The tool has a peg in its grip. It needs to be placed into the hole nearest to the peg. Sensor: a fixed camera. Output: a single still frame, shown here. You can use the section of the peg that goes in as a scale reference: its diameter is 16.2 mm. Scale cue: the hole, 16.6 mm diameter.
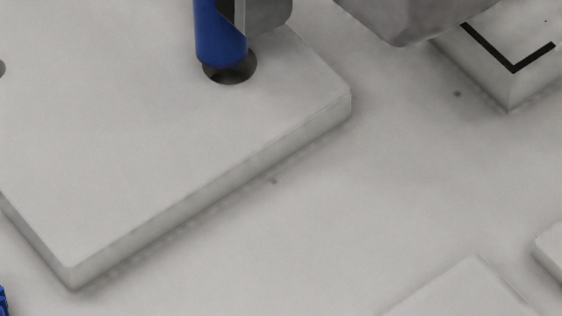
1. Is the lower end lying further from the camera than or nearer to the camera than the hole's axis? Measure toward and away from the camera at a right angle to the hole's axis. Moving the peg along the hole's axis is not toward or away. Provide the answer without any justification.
further

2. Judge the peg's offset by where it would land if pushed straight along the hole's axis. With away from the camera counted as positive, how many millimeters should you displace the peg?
-2.3 mm

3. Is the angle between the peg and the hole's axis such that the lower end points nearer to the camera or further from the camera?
nearer

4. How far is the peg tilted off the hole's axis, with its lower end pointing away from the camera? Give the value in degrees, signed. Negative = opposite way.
-7

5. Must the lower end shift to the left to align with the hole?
no

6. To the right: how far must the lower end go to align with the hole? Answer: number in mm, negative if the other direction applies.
+2.2

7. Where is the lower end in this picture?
[221, 51]

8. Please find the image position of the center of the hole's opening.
[229, 63]

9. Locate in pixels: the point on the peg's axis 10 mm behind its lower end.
[220, 28]

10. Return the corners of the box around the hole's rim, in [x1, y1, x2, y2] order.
[202, 42, 256, 84]

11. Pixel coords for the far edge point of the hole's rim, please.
[228, 41]

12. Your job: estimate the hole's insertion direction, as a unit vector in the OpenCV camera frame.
[0.01, 0.59, 0.81]

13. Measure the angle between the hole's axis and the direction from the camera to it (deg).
39°

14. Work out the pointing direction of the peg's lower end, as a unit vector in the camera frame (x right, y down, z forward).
[0.02, 0.68, 0.73]

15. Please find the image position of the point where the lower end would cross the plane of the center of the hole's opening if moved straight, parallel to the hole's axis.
[222, 57]

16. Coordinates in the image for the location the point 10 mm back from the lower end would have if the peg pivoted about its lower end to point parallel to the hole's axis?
[220, 31]

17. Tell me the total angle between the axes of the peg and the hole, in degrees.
7°
